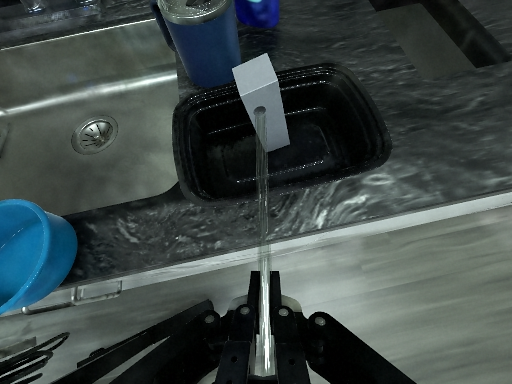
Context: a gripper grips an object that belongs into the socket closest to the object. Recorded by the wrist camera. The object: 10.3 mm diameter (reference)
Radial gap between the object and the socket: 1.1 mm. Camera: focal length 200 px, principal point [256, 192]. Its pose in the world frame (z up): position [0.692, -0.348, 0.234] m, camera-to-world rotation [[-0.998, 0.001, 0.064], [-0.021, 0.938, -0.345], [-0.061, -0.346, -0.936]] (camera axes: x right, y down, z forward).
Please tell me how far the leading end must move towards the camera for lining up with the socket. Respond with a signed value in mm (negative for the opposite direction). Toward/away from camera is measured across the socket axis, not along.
0.7

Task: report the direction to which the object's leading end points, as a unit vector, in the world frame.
[0.03, -1.00, 0.06]

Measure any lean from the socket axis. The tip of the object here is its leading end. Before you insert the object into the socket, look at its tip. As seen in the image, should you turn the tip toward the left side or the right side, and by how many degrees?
The left side, 14 degrees

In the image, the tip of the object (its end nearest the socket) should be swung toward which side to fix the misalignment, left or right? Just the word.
left

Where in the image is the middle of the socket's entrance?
[259, 111]

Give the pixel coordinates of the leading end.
[260, 114]

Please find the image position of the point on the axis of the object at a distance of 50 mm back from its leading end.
[261, 162]

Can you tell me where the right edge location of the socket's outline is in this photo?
[265, 108]

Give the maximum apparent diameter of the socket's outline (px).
13 px

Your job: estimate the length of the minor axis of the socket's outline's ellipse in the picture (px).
9 px

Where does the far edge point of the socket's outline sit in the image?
[261, 115]

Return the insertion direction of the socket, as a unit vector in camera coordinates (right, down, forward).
[-0.25, -0.90, 0.35]

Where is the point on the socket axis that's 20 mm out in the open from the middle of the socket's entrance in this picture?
[265, 127]

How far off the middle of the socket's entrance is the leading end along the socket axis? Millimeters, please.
3.8 mm

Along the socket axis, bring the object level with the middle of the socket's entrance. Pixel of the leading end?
[259, 111]

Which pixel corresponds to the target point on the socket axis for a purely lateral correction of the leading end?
[260, 114]

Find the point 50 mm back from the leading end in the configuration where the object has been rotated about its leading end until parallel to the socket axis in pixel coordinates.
[275, 158]
